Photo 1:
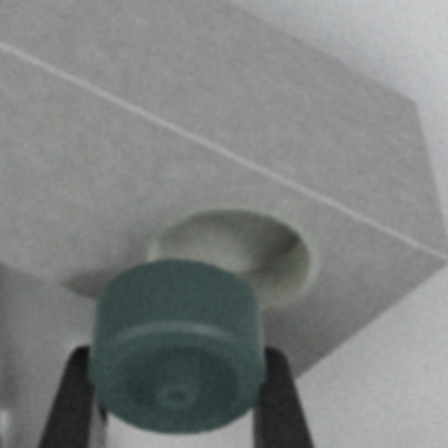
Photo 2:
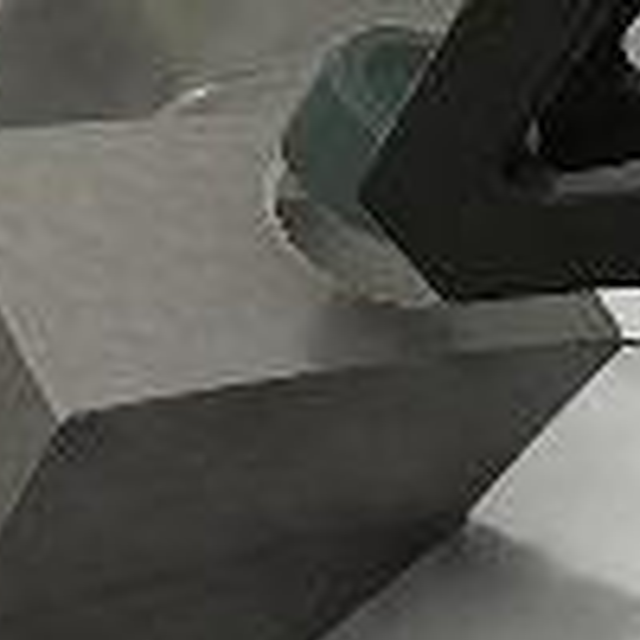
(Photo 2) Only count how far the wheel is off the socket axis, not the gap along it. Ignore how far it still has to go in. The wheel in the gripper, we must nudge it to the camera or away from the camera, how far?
Away from the camera, 6.4 mm.
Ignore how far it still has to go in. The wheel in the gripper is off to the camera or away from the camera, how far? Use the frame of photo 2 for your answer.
To the camera, 6.4 mm.
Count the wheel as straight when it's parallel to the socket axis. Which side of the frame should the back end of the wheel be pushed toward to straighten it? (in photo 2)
Right
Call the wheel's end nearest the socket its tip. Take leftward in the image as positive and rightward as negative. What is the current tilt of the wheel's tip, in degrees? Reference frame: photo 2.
-4°
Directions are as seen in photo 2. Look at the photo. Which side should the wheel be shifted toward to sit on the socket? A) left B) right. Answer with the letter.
B
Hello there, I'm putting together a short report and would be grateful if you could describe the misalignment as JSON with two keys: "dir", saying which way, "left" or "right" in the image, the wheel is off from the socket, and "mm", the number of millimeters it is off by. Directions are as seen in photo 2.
{"dir": "left", "mm": 2.3}
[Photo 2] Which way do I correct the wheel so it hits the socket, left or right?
right
